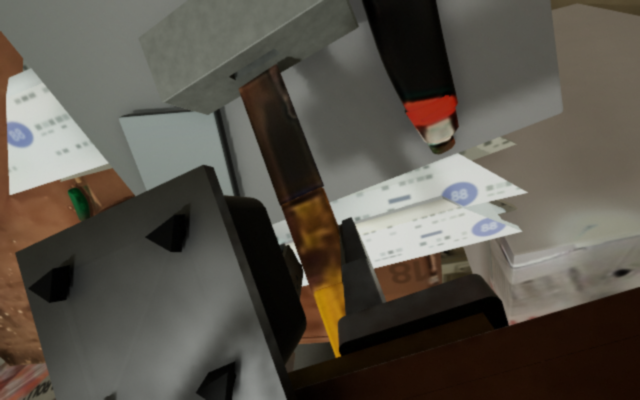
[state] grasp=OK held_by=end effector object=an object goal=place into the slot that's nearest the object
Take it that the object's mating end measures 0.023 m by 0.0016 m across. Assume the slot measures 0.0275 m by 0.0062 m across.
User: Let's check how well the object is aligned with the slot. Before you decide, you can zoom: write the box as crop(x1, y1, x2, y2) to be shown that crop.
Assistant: crop(140, 0, 380, 240)
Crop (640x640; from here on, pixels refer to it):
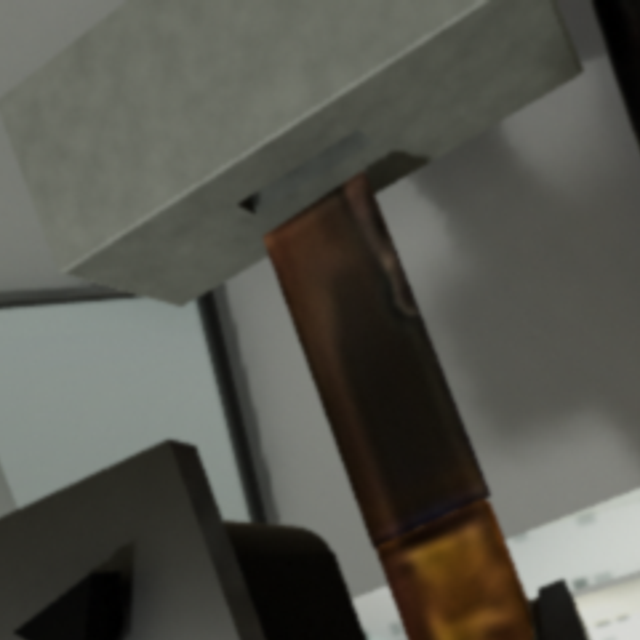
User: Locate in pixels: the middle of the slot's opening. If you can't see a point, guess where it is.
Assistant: (304, 174)
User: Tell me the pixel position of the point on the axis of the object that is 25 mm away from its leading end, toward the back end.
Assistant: (358, 326)
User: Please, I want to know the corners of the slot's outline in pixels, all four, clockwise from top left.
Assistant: (236, 204), (358, 128), (374, 142), (255, 214)
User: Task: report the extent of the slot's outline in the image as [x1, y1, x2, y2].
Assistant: [236, 128, 374, 214]
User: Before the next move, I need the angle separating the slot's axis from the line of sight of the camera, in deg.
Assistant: 61
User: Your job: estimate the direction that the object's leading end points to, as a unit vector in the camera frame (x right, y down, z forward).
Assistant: [-0.35, -0.92, 0.16]
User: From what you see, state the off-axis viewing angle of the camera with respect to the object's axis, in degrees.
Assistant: 56
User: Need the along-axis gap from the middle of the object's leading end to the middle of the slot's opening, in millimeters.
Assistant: 7.3
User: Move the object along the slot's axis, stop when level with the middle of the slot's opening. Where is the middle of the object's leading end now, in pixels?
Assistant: (299, 168)
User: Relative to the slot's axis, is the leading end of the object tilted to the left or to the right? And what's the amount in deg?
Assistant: 0°
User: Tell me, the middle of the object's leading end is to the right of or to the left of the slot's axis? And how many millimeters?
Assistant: 0.6 mm left
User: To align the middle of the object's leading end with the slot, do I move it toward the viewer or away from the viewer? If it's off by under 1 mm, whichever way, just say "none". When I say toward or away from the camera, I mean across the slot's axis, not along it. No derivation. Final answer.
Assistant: away
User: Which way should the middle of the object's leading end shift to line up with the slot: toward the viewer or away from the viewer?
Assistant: away
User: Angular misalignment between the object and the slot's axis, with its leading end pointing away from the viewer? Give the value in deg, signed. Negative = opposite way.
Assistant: 7
